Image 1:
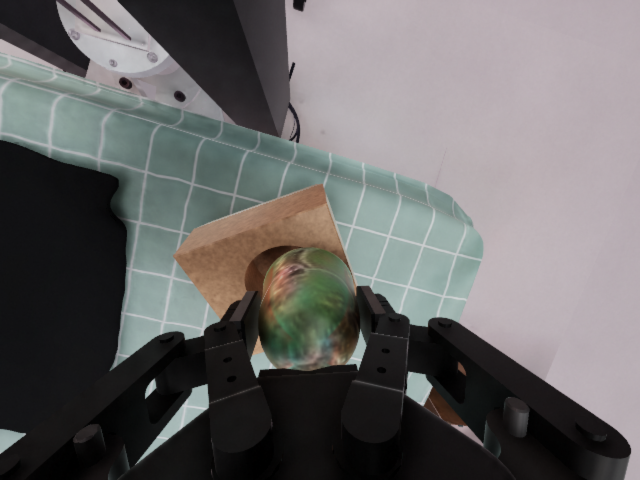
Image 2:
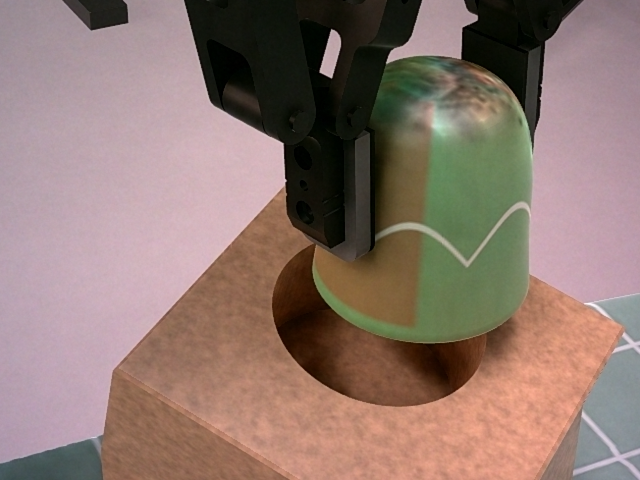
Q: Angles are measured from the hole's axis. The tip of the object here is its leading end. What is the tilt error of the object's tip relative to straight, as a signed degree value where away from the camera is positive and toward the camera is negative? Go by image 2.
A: -7°

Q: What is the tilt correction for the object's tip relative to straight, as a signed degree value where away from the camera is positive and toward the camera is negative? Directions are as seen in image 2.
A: +7°

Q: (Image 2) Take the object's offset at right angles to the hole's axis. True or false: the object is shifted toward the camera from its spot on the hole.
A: False

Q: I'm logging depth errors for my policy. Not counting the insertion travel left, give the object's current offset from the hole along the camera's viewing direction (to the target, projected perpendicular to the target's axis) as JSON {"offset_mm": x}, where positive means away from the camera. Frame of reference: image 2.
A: {"offset_mm": 12}

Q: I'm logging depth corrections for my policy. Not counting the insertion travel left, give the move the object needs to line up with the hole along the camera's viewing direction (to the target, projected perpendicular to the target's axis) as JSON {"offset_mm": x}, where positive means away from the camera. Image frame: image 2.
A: {"offset_mm": -12}

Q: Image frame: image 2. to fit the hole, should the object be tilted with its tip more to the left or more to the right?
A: left

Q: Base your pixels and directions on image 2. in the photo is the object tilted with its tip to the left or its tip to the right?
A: right

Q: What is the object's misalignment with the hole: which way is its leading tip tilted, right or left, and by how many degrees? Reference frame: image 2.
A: Right, 13 degrees

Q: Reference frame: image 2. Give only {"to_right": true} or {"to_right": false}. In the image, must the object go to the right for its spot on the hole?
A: {"to_right": false}

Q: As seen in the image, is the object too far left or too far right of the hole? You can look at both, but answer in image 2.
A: Too far right
